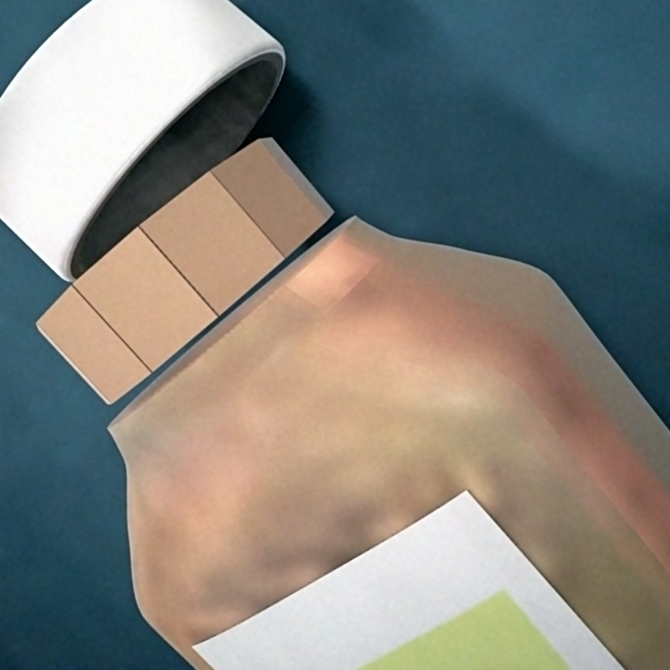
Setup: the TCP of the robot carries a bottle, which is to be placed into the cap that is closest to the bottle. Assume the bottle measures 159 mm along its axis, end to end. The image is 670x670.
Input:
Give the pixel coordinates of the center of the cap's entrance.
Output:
(182, 168)

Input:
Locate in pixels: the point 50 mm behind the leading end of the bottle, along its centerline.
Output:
(421, 530)

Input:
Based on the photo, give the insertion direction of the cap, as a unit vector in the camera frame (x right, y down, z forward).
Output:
[-0.74, -0.67, -0.06]

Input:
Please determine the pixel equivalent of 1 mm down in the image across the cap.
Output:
7.5

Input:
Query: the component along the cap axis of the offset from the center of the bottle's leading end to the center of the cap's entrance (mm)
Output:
5.2 mm

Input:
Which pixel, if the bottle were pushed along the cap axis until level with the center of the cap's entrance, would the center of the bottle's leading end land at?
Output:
(124, 202)

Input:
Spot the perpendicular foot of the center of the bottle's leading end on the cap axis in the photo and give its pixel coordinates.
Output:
(212, 195)

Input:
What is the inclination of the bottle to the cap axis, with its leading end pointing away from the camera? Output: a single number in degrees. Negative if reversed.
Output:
-5

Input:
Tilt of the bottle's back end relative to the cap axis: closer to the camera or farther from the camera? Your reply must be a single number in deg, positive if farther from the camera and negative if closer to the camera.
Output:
5

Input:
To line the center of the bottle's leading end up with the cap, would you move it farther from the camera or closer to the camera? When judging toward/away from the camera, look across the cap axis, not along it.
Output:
Farther

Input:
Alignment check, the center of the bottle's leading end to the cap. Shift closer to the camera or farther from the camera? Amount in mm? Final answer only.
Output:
Farther, 10.0 mm

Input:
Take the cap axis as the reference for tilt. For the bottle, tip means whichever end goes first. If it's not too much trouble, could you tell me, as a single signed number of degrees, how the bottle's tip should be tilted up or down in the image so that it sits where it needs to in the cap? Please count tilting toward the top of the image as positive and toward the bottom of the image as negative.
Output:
-7°

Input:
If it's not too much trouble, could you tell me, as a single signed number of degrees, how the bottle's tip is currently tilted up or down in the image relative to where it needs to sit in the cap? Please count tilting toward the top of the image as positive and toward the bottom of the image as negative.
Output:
+7°
